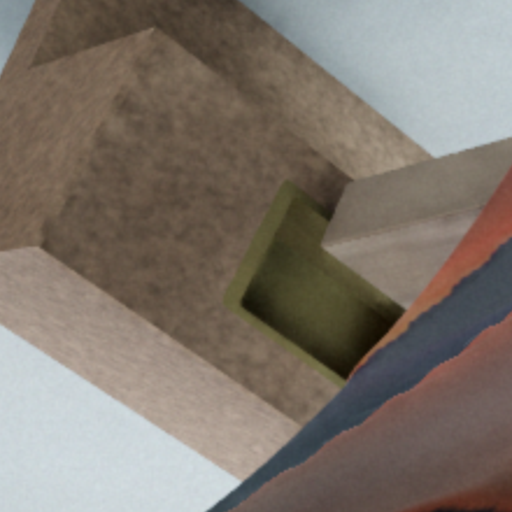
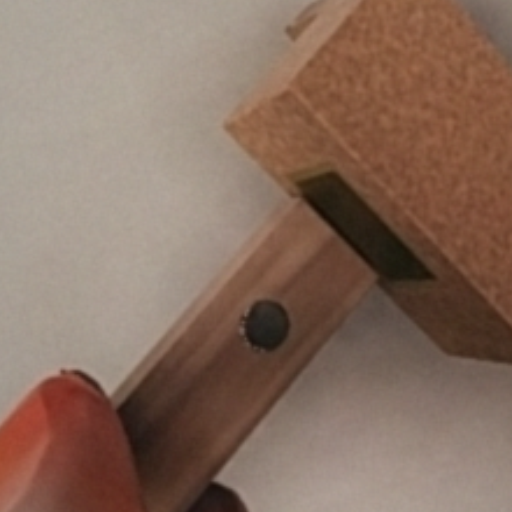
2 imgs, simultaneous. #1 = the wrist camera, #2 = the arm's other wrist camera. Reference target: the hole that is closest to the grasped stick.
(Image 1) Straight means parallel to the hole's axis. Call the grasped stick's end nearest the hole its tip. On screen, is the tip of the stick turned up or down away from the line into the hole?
down
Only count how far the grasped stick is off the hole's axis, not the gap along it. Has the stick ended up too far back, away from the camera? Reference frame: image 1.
Yes
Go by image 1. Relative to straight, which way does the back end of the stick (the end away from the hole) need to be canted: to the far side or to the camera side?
Camera side
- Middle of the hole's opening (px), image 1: [353, 312]
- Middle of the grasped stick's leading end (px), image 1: [399, 264]
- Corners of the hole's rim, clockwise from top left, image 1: [294, 195], [459, 320], [411, 426], [238, 304]
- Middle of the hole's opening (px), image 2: [364, 229]
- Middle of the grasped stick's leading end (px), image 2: [331, 236]
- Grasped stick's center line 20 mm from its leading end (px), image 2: [247, 335]
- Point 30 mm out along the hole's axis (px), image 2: [238, 392]
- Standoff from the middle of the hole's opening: 2 mm
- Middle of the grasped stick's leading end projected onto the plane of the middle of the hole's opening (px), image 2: [338, 227]
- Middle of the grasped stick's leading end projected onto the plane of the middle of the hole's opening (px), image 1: [387, 265]
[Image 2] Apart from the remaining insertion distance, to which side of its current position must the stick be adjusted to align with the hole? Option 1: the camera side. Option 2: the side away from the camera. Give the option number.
1
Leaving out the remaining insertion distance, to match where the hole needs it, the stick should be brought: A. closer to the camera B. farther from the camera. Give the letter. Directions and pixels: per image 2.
A
